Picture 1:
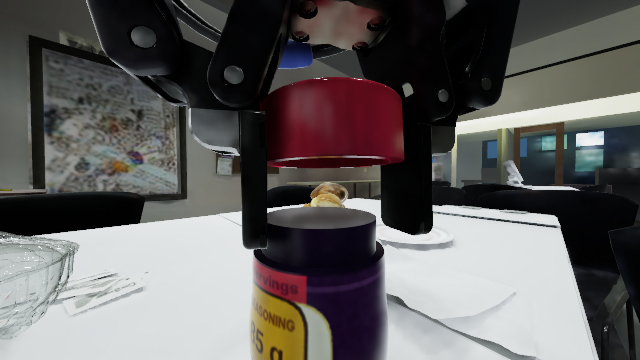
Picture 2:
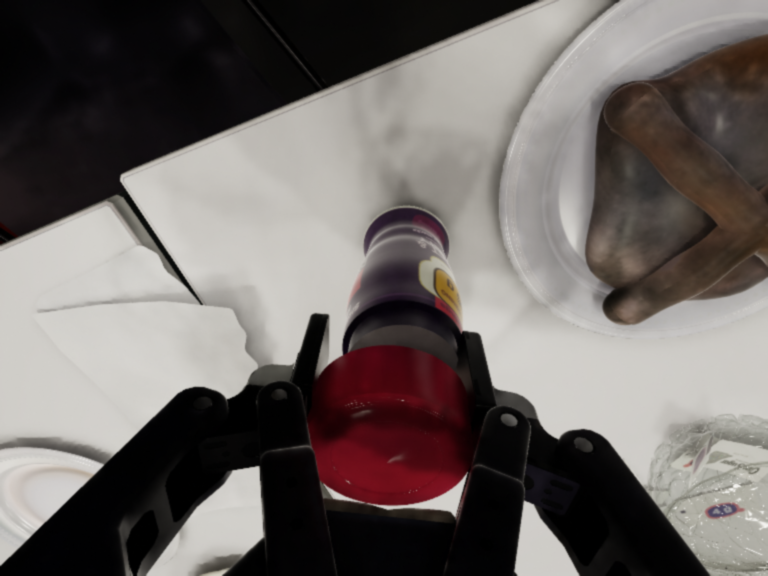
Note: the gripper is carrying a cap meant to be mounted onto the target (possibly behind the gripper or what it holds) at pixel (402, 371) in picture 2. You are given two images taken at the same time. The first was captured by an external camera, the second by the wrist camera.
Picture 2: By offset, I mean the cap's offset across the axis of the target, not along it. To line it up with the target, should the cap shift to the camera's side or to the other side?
the other side

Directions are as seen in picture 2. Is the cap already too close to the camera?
Yes

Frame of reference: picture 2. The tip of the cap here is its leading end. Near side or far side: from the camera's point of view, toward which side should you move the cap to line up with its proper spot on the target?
Far side

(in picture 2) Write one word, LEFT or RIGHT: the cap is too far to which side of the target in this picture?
LEFT

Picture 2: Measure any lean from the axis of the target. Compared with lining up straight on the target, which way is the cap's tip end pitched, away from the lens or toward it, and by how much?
Toward the lens, 2°

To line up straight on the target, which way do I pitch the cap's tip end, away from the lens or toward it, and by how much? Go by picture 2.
Away from the lens, 2°

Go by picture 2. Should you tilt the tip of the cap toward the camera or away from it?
away
